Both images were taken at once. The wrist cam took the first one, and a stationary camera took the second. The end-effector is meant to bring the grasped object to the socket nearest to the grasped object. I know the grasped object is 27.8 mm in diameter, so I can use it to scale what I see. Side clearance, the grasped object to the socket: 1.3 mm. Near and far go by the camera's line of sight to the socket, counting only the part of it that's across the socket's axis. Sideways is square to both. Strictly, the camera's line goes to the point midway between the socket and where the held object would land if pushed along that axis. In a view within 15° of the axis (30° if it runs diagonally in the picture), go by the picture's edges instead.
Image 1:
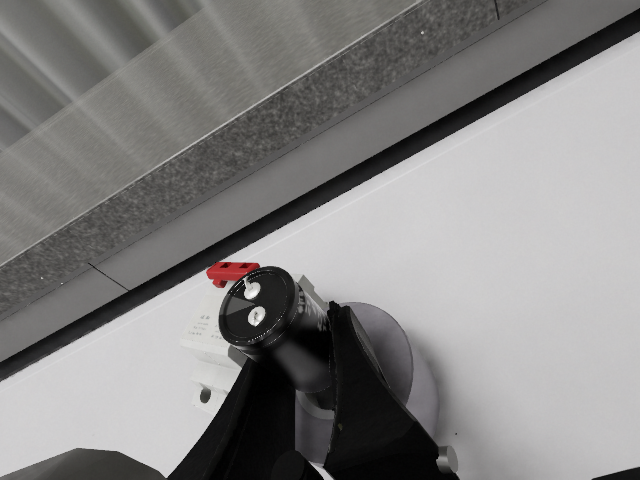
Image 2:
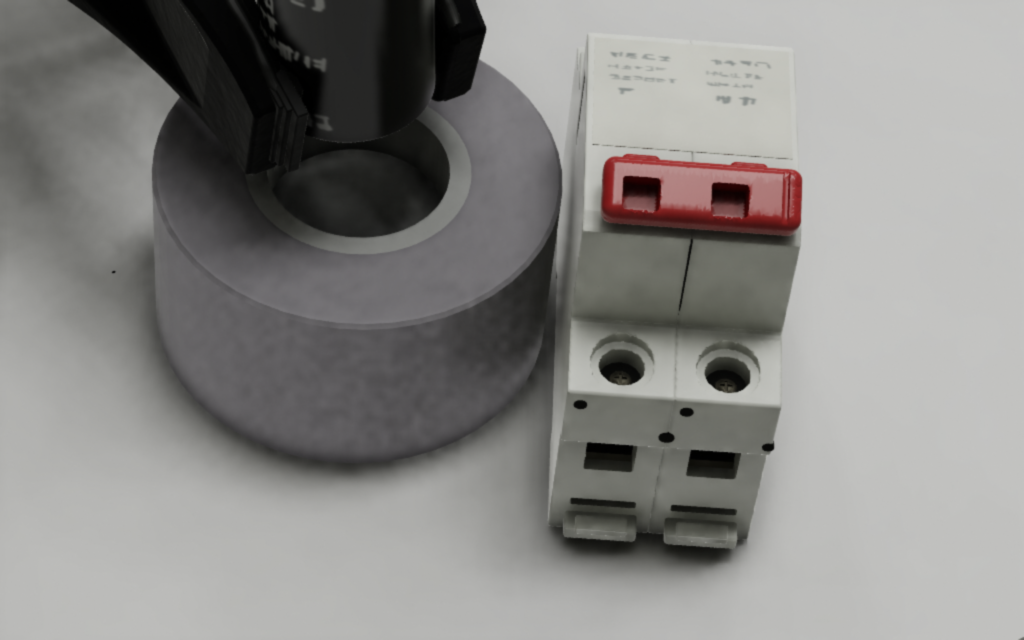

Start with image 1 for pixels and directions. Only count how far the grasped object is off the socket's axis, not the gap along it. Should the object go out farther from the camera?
Yes

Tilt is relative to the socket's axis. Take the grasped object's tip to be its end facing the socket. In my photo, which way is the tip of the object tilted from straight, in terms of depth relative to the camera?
Away from the camera

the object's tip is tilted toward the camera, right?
no
